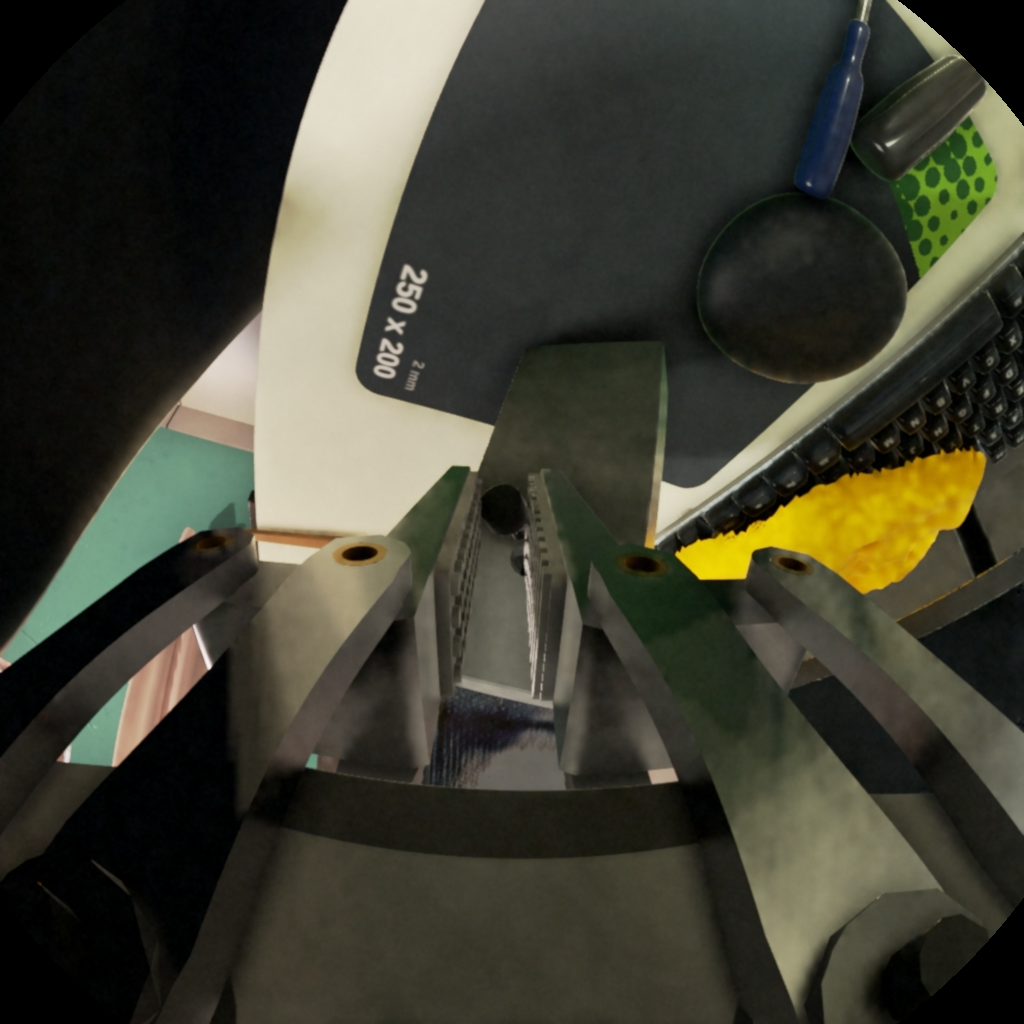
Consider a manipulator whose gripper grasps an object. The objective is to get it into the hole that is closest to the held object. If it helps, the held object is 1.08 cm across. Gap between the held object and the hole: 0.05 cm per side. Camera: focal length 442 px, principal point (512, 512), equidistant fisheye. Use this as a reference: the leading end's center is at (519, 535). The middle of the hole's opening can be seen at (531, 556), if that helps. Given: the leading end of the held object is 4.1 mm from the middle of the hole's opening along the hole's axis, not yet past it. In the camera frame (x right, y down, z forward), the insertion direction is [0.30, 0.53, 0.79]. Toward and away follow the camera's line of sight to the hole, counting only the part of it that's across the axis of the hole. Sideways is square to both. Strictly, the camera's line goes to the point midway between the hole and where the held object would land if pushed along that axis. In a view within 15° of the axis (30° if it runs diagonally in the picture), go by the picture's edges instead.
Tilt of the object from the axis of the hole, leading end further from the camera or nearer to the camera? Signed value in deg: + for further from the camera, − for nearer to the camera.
-1
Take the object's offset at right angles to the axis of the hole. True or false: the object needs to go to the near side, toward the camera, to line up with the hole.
True
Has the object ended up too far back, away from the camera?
Yes
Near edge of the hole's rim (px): (541, 573)
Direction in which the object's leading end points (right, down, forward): [0.32, 0.54, 0.78]
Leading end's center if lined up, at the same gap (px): (527, 549)
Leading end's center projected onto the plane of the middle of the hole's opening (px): (524, 542)
